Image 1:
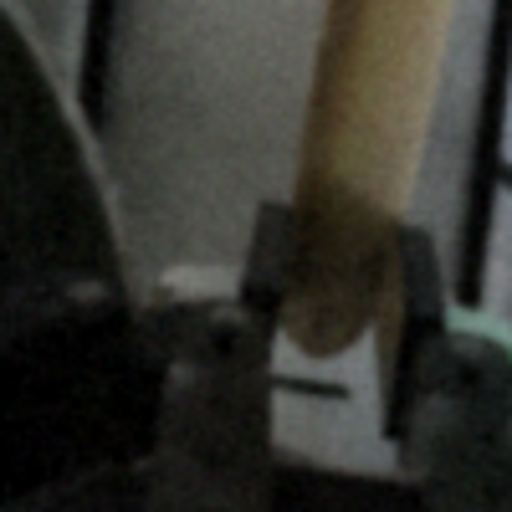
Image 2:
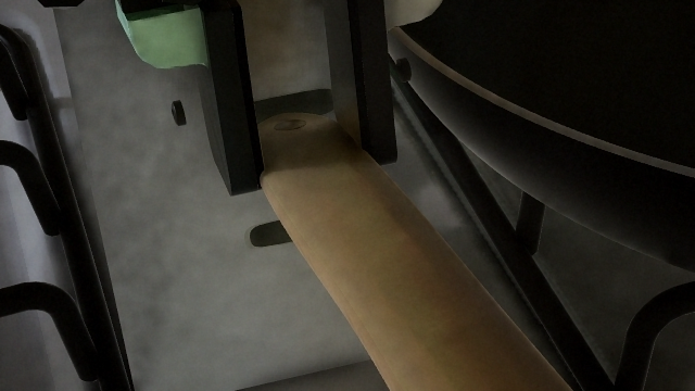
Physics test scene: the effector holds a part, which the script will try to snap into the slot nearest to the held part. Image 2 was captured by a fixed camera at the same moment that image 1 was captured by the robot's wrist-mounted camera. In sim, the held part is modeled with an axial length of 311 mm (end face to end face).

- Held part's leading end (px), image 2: (283, 126)
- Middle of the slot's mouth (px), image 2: (286, 108)
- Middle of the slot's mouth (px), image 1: (297, 385)
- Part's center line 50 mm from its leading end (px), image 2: (341, 201)
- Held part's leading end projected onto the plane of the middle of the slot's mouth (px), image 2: (274, 102)
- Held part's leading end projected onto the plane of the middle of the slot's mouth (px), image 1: (309, 391)
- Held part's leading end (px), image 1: (317, 348)
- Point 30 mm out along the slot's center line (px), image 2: (321, 198)
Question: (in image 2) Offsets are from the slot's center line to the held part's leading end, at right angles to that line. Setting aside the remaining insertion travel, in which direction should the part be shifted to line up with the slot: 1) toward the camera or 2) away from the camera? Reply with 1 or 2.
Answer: 2
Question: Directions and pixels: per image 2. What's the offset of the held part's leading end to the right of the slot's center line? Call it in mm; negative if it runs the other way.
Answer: -1.8
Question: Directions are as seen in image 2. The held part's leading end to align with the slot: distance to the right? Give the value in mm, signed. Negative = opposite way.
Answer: 1.8
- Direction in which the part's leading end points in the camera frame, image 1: [-0.17, 0.90, 0.41]
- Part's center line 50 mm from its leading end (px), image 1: (362, 121)
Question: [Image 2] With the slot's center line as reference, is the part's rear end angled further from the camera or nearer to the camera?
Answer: Nearer
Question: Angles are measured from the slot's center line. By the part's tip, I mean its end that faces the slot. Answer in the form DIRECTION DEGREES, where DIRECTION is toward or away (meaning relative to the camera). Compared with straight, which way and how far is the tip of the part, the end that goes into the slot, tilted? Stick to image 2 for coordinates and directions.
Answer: away 20.3
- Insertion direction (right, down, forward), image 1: [-0.19, 0.98, 0.06]
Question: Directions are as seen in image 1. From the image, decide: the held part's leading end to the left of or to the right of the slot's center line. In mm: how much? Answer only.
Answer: Right, 2.5 mm
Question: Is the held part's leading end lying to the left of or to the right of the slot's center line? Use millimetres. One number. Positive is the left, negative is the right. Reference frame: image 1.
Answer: -2.5
